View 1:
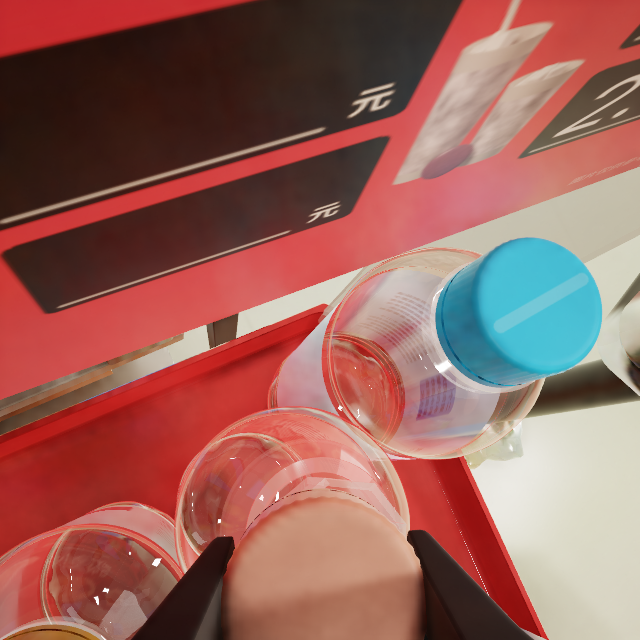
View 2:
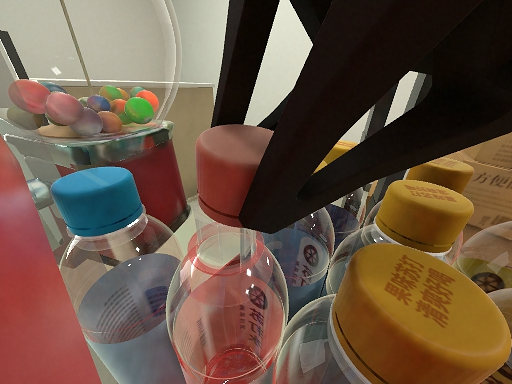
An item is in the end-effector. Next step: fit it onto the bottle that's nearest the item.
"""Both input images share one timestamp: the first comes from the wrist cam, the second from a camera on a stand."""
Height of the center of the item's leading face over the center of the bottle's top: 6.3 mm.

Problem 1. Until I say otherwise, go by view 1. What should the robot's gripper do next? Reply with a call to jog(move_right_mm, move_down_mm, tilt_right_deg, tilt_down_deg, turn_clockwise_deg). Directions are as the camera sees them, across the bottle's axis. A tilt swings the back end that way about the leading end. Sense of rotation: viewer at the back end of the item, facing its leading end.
jog(5.6, -4.7, 10, -1, 0)

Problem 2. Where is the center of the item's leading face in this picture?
(320, 580)

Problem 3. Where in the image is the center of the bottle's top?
(344, 545)

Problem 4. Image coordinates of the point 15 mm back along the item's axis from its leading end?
(323, 599)

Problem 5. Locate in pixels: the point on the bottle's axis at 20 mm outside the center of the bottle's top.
(376, 560)

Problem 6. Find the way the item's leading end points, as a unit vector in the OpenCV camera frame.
[-0.03, 0.20, 0.98]

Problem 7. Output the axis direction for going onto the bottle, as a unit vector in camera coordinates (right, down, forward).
[-0.20, 0.22, 0.96]

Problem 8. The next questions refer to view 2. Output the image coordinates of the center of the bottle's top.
(224, 206)

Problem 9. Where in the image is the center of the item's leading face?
(241, 195)

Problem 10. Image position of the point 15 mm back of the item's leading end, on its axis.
(245, 157)

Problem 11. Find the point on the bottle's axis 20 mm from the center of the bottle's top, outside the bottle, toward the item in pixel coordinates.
(221, 154)

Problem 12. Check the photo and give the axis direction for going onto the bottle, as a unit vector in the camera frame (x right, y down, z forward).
[-0.03, 0.88, 0.48]

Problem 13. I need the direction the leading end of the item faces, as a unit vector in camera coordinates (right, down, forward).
[-0.12, 0.79, 0.60]

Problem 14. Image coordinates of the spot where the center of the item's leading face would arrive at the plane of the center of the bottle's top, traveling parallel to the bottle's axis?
(242, 210)

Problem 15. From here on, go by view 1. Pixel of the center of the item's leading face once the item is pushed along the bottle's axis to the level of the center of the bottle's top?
(313, 574)

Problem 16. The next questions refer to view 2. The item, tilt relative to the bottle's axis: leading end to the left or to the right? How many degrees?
4° left

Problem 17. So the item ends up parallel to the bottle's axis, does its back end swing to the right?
No

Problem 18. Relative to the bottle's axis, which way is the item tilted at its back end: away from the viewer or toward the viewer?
Toward
